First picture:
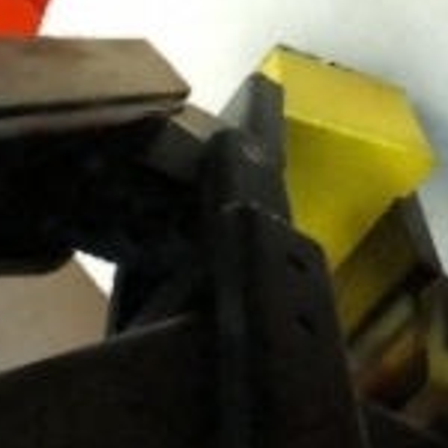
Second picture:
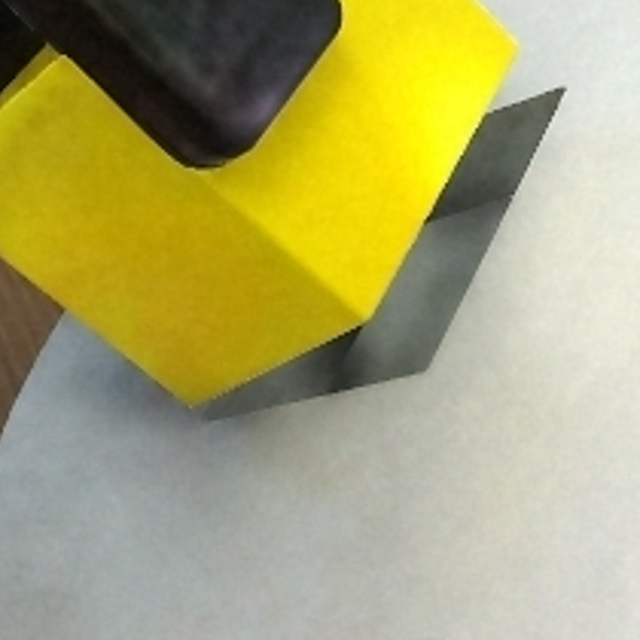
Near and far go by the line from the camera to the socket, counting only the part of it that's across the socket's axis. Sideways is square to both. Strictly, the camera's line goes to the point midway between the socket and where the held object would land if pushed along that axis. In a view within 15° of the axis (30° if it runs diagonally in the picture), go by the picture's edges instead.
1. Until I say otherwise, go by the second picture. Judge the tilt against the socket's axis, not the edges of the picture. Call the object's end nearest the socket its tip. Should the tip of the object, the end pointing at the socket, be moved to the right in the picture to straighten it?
No
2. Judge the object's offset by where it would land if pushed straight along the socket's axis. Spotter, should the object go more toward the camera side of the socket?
No
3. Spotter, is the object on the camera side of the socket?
Yes
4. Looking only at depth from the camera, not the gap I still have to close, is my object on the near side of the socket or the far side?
It's on the near side.
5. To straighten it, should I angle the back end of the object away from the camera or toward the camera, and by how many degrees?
Toward the camera, 10 degrees
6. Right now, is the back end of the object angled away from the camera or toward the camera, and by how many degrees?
Away from the camera, 10 degrees
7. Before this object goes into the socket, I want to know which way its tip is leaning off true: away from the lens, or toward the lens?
Toward the lens
